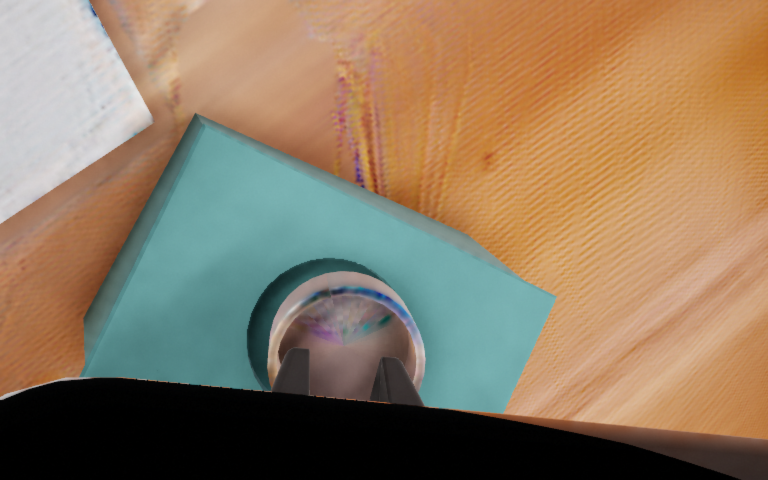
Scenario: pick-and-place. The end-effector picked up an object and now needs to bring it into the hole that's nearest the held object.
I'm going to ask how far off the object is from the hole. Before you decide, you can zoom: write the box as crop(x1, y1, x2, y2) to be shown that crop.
crop(170, 120, 530, 480)
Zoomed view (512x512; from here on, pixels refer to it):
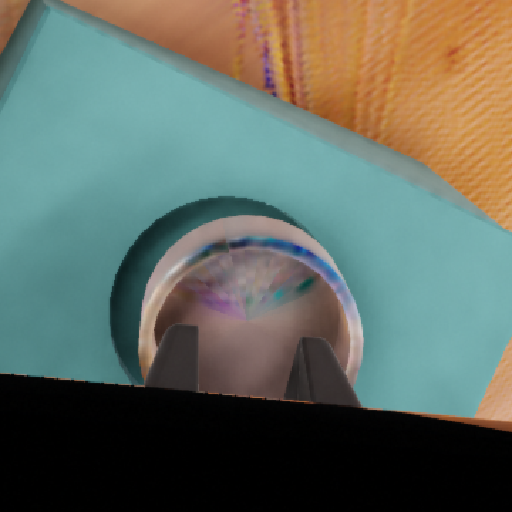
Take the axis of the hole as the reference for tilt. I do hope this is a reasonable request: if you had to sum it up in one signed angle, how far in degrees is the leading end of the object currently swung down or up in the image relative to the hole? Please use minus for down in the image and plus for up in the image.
+9°
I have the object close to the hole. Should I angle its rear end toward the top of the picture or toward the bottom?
Top
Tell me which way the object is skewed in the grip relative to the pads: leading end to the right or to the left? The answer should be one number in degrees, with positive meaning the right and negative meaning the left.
1
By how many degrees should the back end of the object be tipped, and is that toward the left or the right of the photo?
4°, toward the right.
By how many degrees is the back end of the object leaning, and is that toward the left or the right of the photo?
4°, toward the left.
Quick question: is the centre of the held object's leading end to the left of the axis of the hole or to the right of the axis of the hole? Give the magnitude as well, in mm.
Right, 1 mm
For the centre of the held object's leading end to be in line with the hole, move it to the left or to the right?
Left
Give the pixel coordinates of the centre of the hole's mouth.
(226,312)
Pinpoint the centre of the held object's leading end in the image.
(246,316)
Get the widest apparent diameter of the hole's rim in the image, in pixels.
234 px
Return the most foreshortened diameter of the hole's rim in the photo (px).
228 px
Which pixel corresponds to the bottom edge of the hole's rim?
(226,428)
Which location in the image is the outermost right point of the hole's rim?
(341,310)
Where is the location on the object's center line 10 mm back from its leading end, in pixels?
(250,340)
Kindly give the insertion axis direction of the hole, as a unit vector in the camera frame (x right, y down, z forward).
[-0.16, -0.02, 0.99]
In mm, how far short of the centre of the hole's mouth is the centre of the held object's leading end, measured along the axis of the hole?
Hard to tell when looking along the axis: about 4 to 22 mm. A look from the side would help.
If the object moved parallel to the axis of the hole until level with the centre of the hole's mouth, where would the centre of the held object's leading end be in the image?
(236,305)
